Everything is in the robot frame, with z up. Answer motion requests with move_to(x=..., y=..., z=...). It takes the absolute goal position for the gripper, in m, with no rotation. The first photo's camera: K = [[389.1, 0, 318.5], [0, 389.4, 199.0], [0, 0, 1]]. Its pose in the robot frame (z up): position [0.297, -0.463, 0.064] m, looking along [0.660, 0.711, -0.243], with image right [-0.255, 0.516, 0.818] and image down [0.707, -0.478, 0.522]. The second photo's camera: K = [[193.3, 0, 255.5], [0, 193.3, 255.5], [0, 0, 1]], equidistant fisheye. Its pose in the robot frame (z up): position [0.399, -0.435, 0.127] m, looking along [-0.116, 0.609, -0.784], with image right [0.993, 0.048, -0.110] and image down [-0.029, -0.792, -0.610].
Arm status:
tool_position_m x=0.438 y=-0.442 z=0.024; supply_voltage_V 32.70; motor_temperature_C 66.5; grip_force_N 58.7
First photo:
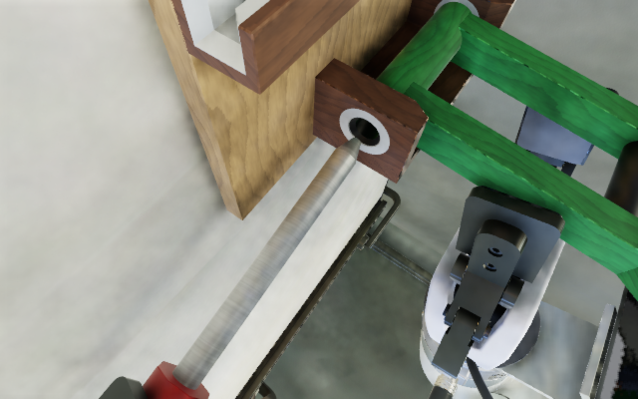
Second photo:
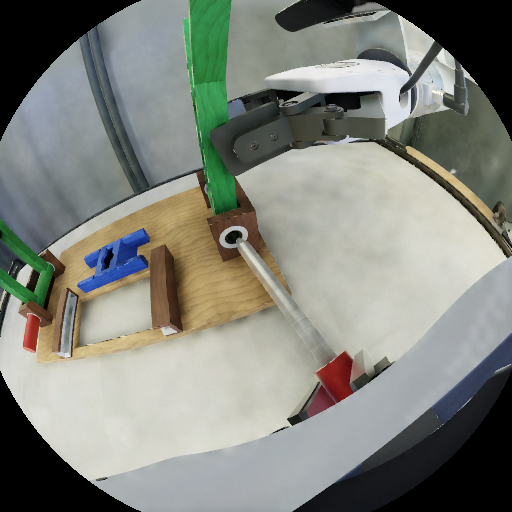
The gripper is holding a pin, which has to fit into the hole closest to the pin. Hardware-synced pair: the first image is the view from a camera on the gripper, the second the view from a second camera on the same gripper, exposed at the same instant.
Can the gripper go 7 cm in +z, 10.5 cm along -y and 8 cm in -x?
move_to(x=0.358, y=-0.547, z=0.094)
